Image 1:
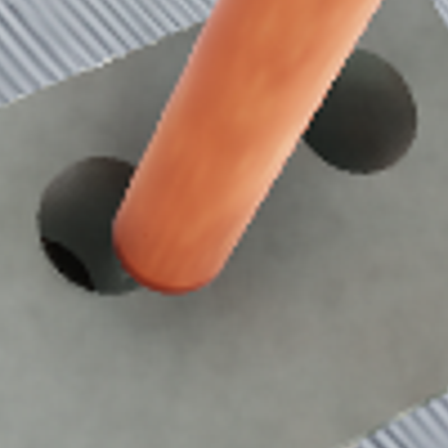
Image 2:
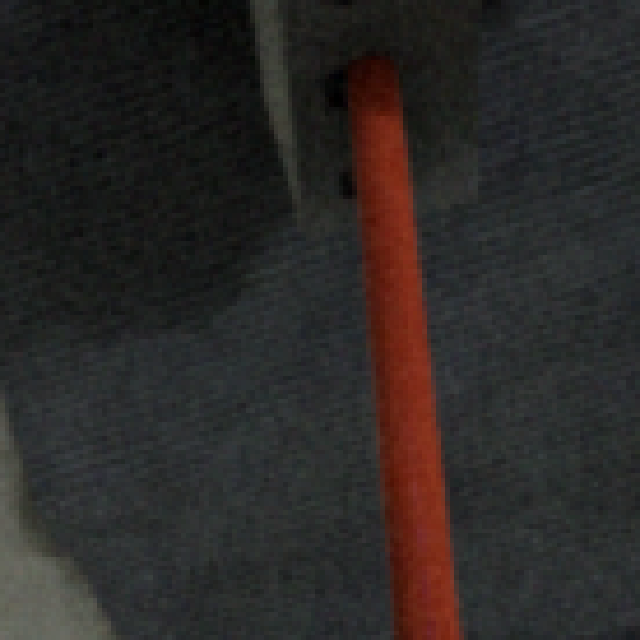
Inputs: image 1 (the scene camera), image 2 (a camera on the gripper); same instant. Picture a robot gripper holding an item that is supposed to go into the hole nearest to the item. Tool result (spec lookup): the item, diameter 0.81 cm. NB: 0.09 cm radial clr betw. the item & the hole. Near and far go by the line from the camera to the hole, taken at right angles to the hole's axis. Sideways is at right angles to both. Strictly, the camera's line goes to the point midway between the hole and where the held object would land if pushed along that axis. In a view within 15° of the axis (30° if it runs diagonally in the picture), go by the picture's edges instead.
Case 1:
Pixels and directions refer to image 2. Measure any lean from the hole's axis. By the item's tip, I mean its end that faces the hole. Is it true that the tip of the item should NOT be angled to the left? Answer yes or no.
no
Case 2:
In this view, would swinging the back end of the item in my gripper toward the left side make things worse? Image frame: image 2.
Yes
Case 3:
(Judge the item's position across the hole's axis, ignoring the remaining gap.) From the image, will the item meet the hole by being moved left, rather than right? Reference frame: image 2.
Yes
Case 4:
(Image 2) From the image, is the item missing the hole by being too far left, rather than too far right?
No
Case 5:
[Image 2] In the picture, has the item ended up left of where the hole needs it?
No
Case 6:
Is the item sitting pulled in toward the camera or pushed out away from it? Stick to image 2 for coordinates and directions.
Pulled in toward the camera, 2.4 mm.
